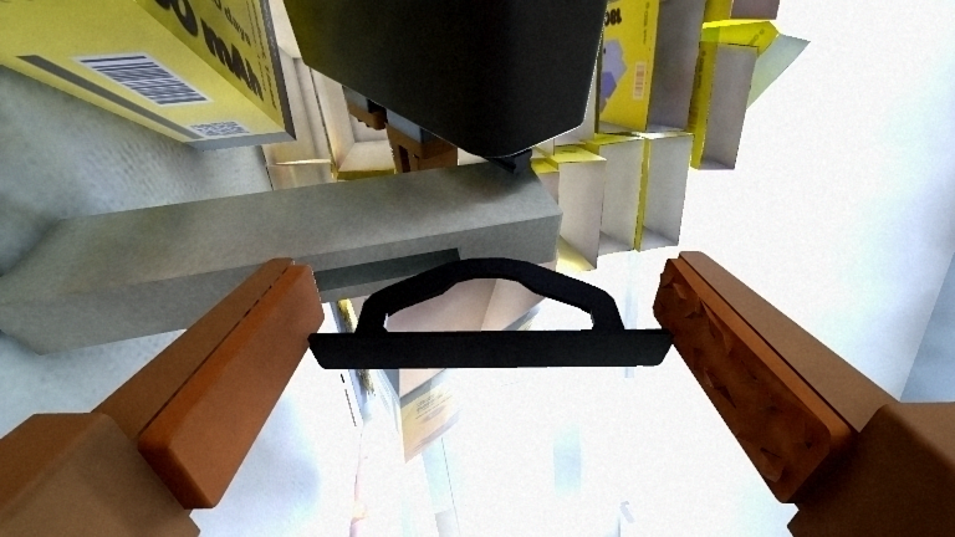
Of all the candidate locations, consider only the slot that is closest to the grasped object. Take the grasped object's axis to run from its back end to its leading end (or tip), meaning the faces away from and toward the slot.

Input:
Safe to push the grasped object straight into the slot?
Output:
No. Swing the grasped object's back end 14° right, pivoting on its leading end. Shift the grasped object 30.9 mm left and 12.6 mm to the far side. Then guide it straight in.
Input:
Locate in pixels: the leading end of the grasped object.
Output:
(487,260)
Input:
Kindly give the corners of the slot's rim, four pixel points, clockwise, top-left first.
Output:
(242,284), (461,246), (462,266), (255,303)
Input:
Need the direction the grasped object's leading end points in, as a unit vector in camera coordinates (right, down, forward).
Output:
[0.00, -0.68, 0.73]
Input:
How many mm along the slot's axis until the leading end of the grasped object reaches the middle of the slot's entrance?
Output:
16.4 mm
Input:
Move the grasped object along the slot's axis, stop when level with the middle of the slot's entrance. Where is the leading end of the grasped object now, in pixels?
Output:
(471,218)
